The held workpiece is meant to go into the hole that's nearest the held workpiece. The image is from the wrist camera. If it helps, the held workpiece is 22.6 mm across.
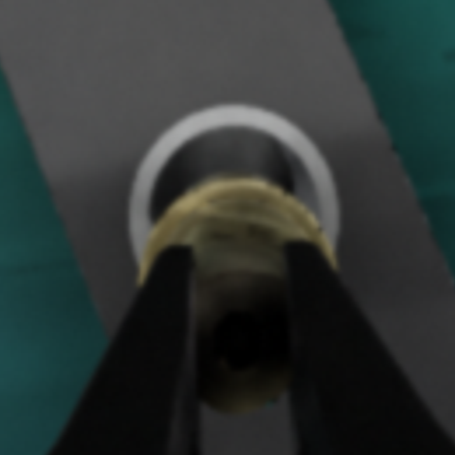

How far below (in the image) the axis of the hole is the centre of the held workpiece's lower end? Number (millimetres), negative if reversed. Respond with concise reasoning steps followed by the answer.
Leading end at (237, 250), hole at (235, 215)
Gap along the axis ≈ 2.2 mm
Pushed straight in, it lands at (235, 247)
Its miss has a component of 31.8 px down in the image
Scale that way ≈ 7.97 px/mm
Offset = 31.8 / 7.97 = 4.0 mm
Final answer: 4.0
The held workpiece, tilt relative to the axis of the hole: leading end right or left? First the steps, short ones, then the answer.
Leading end at (237, 250)
30 mm back along its center line: (240, 309)
If it were straight, that would be at (266, 309)
The difference has a component of 26.0 px left
At about 9.79 px/mm, that's 26.0 / 9.79 = 2.7 mm
Its tail end leans asin(2.7 / 30) = 5° that way, so its leading end points right
Final answer: right
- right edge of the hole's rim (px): (321, 214)
